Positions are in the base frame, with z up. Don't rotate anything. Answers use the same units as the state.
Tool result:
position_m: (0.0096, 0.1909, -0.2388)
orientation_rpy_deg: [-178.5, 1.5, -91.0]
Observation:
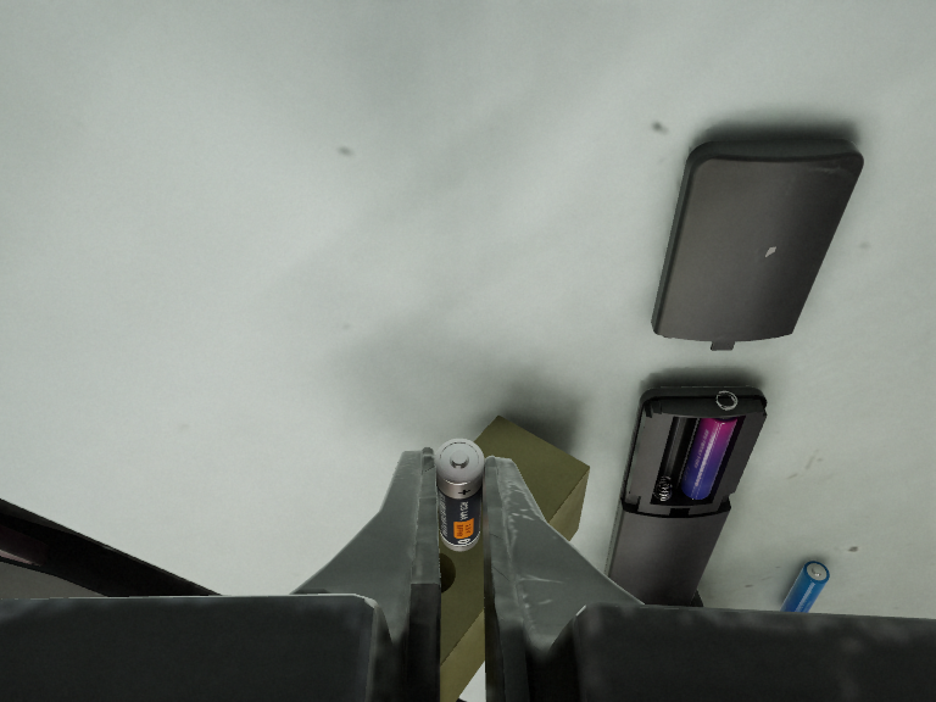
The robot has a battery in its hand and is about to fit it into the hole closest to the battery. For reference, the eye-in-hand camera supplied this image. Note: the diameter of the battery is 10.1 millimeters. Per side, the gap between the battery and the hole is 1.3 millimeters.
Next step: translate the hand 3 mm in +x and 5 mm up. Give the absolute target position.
(0.0126, 0.1909, -0.2338)

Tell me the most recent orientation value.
[-178.5, 1.5, -91.0]
